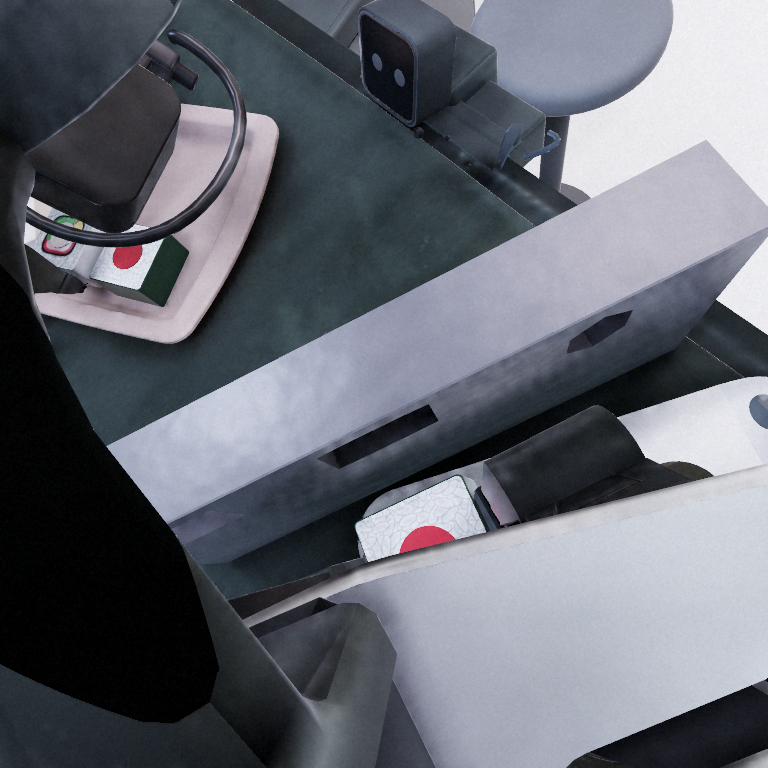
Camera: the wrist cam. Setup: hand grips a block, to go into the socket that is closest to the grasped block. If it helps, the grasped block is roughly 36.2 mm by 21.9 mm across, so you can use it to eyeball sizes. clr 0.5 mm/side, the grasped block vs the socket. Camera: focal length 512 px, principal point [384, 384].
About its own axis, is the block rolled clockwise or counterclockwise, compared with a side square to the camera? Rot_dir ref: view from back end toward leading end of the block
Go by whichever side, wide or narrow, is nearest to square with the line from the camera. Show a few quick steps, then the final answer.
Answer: Across its leading end, its midline runs from [364, 522] to [466, 474]
Square to the camera, that would run from [361, 522] to [467, 476]
So it's rolled about 14° counterclockwise
Final answer: Counterclockwise
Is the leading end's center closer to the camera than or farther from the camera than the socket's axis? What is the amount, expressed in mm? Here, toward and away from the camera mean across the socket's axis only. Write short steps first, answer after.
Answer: Leading end at [414, 499], socket at [380, 438]
Gap along the axis ≈ 20.5 mm
Pushed straight in, it lands at [389, 441]
Its miss has a component of 5.4 px farther from the camera
Scale that way ≈ 0.84 px/mm
Offset = 5.4 / 0.84 = 6.4 mm
Final answer: Farther, 6.4 mm
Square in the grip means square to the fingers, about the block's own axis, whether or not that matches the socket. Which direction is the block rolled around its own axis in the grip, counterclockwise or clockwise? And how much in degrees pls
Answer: Counterclockwise, 5 deg
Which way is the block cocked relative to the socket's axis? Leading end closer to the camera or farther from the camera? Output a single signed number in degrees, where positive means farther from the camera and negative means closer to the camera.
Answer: -1
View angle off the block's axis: 82 deg
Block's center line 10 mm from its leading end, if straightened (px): [428, 529]
